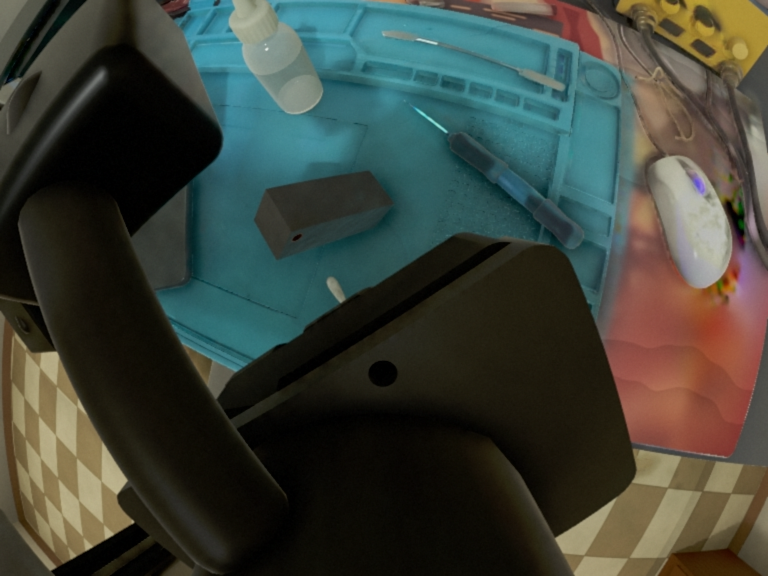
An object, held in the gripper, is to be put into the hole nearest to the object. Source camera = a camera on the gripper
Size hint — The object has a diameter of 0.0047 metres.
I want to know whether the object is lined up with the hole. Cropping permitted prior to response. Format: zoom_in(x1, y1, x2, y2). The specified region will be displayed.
zoom_in(270, 210, 370, 310)
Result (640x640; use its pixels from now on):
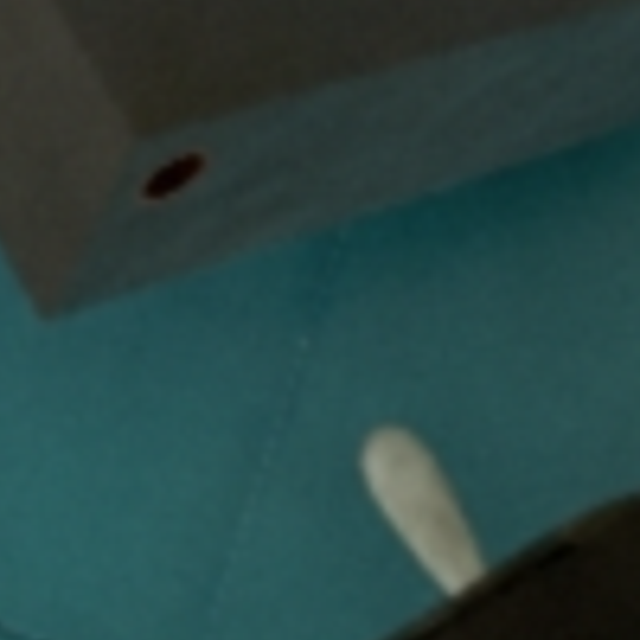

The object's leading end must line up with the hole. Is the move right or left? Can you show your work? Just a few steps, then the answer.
Leading end at (376, 431), hole at (173, 176)
Gap along the axis ≈ 24.0 mm
Pushed straight in, it lands at (208, 164)
Its miss has a component of 35.4 px right
Scale that way ≈ 13.68 px/mm
Offset = 35.4 / 13.68 = 2.6 mm
=> Left

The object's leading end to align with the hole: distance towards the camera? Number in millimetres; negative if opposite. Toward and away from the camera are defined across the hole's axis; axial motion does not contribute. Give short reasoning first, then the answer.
Leading end at (376, 431), hole at (173, 176)
Gap along the axis ≈ 24.0 mm
Pushed straight in, it lands at (208, 164)
Its miss has a component of 8.6 px away from the camera
Scale that way ≈ 5.25 px/mm
Offset = 8.6 / 5.25 = 1.6 mm
=> +1.6

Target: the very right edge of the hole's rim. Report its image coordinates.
(206, 155)

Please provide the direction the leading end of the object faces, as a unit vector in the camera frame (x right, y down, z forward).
[-0.53, -0.84, 0.15]

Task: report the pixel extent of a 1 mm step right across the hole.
13.7

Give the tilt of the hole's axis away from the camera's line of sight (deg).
67

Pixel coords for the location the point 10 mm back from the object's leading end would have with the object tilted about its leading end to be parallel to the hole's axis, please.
(451, 548)
